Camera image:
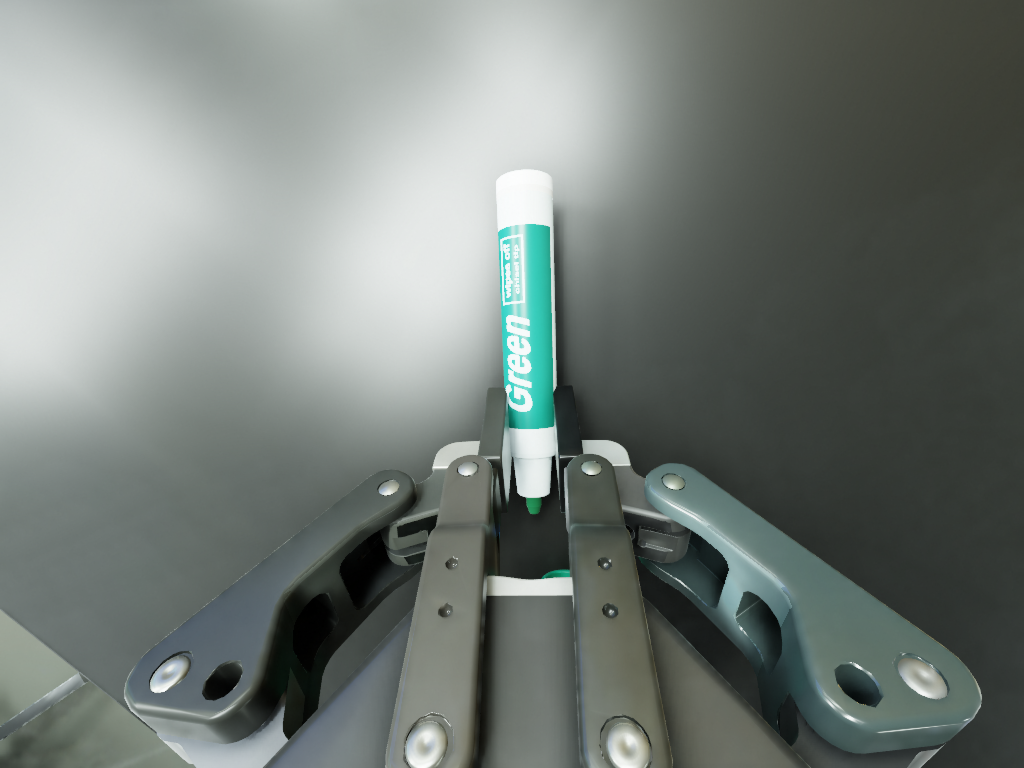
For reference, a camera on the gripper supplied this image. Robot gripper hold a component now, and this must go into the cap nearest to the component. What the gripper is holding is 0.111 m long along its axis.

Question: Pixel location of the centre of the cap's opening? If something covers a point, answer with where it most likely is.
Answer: (563, 579)
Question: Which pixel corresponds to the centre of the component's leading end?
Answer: (534, 513)
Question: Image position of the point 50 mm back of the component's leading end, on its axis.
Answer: (529, 367)
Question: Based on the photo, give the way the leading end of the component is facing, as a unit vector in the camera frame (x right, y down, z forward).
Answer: [0.03, 1.00, 0.06]
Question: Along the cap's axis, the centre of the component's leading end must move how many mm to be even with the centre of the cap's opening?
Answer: 24.9 mm
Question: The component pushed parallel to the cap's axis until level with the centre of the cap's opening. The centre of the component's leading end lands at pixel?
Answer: (537, 583)
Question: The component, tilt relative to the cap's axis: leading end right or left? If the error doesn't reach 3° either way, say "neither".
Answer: neither
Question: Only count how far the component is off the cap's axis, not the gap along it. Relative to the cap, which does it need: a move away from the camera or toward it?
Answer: away
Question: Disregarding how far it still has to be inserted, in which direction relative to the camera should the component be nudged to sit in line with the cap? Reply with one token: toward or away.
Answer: away
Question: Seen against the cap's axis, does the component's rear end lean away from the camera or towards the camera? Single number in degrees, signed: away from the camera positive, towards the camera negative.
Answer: -1
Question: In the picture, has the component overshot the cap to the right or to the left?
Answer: It has overshot to the left.
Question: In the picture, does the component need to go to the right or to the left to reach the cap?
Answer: It needs to go to the right.
